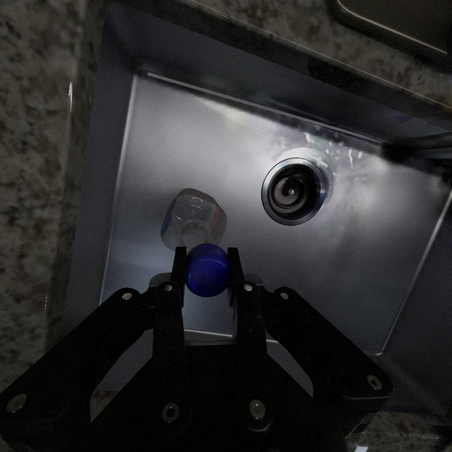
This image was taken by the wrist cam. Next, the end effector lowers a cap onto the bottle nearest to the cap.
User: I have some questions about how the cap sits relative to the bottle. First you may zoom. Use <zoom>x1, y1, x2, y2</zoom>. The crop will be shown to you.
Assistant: <zoom>140, 190, 250, 300</zoom>
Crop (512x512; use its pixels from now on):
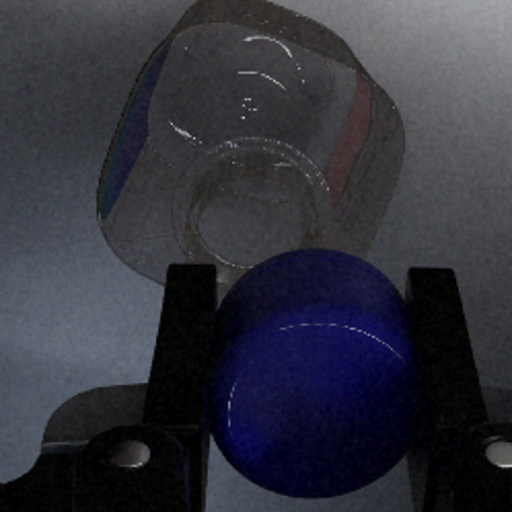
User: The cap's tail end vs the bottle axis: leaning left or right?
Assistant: Left
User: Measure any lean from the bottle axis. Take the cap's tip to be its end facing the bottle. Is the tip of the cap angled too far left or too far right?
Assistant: Too far right
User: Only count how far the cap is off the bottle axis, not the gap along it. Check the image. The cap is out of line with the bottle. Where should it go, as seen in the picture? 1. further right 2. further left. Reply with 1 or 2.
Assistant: 2
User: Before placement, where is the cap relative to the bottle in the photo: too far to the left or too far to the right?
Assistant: It's too far to the right.
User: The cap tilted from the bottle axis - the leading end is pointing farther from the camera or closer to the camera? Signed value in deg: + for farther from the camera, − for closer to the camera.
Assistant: -4
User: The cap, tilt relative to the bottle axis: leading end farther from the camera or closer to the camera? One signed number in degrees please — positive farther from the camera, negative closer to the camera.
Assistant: -4
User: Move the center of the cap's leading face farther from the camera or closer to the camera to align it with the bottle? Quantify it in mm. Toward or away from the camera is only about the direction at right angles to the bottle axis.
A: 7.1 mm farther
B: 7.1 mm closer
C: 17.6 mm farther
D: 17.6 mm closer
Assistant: B
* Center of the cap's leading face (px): [312, 339]
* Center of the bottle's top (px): [253, 243]
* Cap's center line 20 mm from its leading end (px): [317, 405]
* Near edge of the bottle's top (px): [247, 176]
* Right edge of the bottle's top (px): [323, 237]
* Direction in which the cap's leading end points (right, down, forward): [-0.11, -0.30, 0.95]
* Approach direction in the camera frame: [-0.14, -0.23, 0.96]
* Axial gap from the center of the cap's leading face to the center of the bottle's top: 30.6 mm
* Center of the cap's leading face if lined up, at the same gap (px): [253, 302]
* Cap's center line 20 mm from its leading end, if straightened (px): [321, 395]
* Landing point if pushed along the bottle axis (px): [303, 276]
